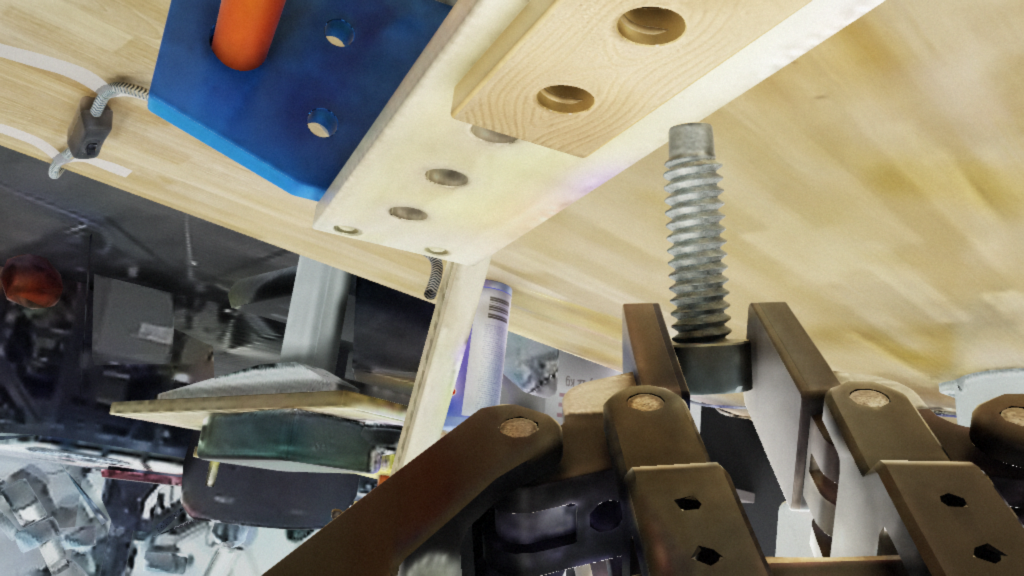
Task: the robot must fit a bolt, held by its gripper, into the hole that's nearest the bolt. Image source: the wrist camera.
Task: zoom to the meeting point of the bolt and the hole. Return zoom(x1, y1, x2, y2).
zoom(480, 0, 880, 400)
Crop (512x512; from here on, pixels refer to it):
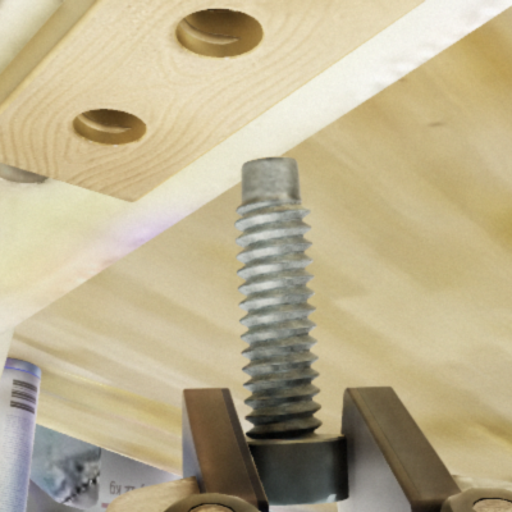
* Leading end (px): [269, 161]
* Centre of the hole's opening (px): [219, 35]
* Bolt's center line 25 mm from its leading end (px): [278, 326]
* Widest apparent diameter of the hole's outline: 88 px
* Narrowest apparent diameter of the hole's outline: 49 px
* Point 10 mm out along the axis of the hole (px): [214, 91]
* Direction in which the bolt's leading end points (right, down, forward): [-0.05, -1.00, 0.02]
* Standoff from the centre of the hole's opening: 20.8 mm
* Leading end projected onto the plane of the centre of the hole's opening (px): [275, 40]
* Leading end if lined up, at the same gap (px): [210, 155]
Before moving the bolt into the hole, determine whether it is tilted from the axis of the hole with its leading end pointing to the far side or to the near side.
Near side
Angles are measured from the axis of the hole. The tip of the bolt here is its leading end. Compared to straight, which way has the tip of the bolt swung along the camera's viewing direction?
Toward the camera
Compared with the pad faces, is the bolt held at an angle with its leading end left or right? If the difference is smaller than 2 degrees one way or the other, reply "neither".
neither
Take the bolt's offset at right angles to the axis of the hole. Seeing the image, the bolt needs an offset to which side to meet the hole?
The left
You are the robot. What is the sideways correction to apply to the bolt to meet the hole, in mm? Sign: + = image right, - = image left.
-8.8 mm
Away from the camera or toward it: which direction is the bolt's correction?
Toward the camera.
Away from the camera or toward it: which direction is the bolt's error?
Away from the camera.
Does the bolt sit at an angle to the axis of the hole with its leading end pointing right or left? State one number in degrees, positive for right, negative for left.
-7
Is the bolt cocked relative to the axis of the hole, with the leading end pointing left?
Yes
